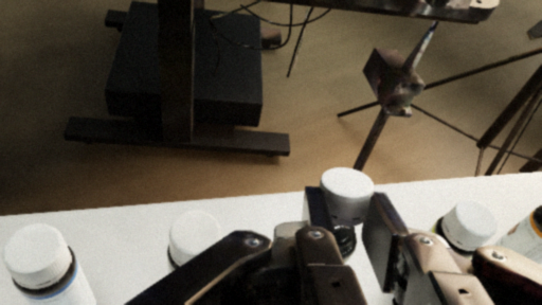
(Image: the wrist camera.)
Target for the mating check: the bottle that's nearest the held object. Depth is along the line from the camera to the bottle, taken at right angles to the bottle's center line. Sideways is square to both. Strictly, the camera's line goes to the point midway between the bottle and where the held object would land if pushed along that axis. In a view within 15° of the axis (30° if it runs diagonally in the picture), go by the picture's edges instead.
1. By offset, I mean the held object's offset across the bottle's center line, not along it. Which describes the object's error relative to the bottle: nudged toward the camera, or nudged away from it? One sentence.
It's nudged toward the camera.
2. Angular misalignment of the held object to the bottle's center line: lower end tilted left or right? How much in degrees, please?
Right, 14 deg
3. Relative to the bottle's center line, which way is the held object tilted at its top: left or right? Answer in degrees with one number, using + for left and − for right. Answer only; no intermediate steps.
14
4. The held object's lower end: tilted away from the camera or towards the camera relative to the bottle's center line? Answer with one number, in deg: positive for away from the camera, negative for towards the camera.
-15
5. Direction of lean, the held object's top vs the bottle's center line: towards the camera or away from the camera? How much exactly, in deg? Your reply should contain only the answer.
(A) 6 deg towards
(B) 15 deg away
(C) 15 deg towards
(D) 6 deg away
B
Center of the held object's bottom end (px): (341, 209)
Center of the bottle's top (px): (338, 227)
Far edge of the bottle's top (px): (345, 215)
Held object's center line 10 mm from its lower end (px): (345, 189)
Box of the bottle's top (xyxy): [321, 212, 354, 243]
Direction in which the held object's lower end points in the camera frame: [-0.07, 0.85, 0.52]
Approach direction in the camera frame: [-0.16, 0.62, 0.77]
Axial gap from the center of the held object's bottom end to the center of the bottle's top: 24.2 mm
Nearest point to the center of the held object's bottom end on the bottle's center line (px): (354, 199)
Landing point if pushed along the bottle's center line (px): (326, 237)
